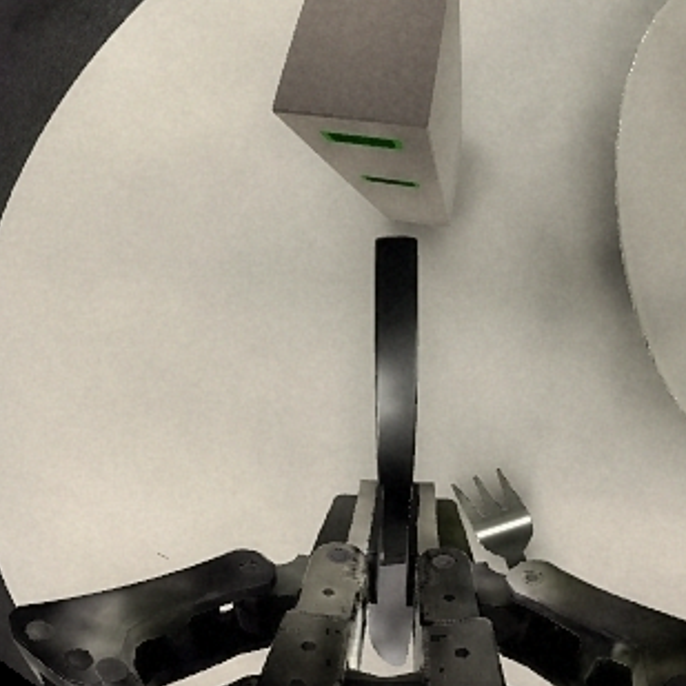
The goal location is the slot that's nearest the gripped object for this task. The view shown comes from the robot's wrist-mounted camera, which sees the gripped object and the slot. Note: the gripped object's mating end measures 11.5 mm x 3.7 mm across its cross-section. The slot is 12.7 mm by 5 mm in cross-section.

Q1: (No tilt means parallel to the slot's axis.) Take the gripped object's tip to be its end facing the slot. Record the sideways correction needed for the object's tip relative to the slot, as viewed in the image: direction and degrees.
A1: Right, 10°
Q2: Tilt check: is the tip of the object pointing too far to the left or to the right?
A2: left
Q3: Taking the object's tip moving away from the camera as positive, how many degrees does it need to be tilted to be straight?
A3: 11°
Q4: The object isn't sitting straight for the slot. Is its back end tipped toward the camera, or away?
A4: Away
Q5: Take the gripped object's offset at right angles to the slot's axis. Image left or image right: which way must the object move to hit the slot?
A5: Image left
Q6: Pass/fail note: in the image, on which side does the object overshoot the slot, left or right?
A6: Right
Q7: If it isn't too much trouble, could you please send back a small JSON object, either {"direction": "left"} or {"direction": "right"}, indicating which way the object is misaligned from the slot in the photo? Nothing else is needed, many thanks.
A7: {"direction": "right"}
